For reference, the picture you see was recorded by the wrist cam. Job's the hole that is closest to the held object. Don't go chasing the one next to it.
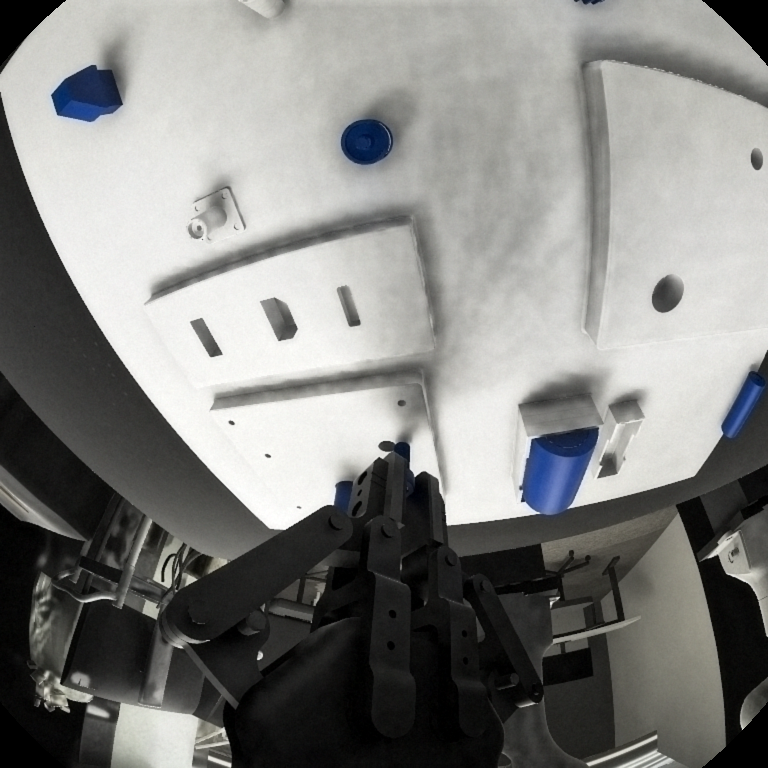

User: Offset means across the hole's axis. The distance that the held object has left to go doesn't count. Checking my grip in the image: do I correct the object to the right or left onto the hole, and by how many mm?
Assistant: Left, 7 mm

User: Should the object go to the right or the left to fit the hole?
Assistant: It should go to the left.

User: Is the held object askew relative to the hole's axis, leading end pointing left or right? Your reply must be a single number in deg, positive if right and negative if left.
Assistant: +1

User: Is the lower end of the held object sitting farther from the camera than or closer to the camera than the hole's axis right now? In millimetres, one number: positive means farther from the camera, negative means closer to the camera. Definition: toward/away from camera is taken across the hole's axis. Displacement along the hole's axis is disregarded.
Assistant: -3

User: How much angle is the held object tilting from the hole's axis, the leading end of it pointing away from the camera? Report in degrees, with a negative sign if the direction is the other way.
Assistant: +12

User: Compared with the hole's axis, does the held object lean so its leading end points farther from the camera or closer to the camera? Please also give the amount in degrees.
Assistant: farther, 12 degrees

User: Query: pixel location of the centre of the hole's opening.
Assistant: [387, 446]

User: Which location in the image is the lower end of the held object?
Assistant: [401, 447]

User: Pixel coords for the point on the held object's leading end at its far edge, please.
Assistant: [401, 453]

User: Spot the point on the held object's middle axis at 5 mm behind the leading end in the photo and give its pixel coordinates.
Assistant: [401, 454]

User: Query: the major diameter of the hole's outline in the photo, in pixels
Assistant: 18 px

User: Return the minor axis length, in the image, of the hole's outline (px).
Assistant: 11 px

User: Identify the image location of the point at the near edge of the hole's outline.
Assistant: [387, 441]

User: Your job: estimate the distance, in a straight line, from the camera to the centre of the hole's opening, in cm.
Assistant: 17.4 cm

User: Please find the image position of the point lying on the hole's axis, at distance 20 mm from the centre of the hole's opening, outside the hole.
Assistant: [385, 480]

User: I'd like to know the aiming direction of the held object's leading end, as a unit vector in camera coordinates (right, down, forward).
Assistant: [0.08, -0.50, 0.86]

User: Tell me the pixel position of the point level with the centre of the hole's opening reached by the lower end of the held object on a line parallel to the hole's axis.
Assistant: [402, 443]

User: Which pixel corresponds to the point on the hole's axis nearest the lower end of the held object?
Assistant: [387, 450]

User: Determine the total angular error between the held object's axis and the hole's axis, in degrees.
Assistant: 12 degrees
